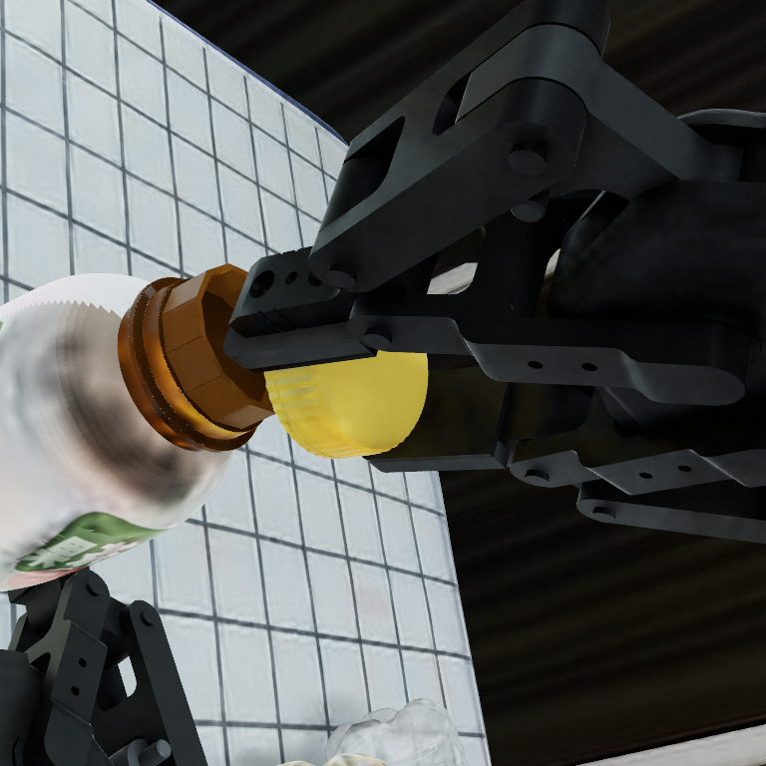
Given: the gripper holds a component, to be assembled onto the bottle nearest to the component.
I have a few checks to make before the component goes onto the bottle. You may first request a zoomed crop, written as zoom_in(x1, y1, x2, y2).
zoom_in(110, 210, 450, 550)
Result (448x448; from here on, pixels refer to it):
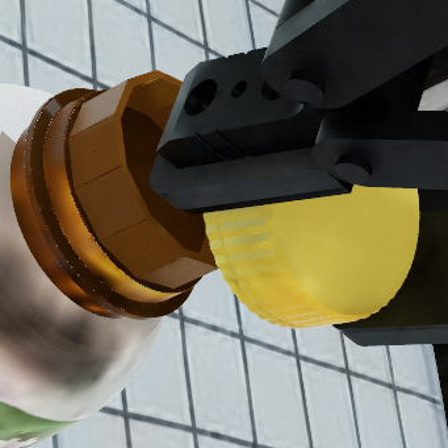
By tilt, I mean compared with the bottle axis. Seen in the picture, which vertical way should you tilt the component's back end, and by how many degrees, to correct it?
Up, 11°
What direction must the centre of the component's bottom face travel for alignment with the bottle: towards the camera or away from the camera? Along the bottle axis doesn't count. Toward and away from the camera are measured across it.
towards
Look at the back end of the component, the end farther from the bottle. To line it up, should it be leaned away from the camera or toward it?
Away
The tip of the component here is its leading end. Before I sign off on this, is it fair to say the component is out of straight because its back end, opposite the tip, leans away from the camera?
No
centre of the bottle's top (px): [188, 167]
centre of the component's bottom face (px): [287, 209]
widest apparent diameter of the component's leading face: 240 px
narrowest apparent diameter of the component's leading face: 161 px
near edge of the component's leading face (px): [207, 243]
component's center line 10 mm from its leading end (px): [332, 202]
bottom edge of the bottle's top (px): [234, 263]
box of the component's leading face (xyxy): [200, 91, 364, 329]
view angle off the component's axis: 48°
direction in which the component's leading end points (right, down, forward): [-0.76, 0.10, 0.64]
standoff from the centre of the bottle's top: 6.7 mm
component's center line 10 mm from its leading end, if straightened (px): [335, 187]
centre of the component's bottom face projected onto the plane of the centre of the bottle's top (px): [256, 223]
